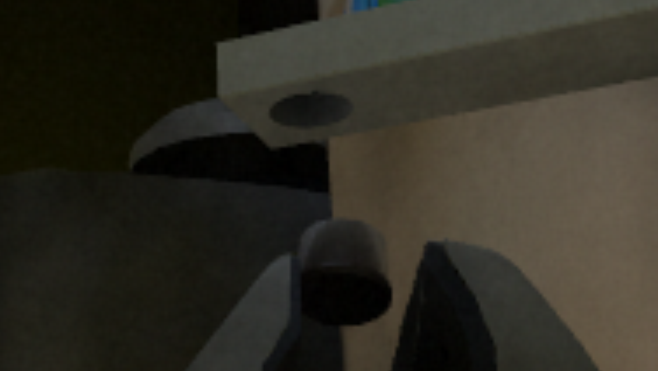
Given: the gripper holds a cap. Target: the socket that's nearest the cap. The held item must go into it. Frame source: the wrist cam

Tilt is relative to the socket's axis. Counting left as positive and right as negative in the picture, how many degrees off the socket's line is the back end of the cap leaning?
6.1°

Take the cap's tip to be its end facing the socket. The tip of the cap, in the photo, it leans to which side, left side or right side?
right

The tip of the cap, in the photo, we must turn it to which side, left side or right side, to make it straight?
left

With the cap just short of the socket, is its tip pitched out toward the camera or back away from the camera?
Back away from the camera

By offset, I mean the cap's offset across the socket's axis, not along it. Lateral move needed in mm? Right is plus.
-4 mm

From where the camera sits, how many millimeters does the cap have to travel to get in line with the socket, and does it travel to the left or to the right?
4 mm, to the left

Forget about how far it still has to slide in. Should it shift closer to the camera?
No
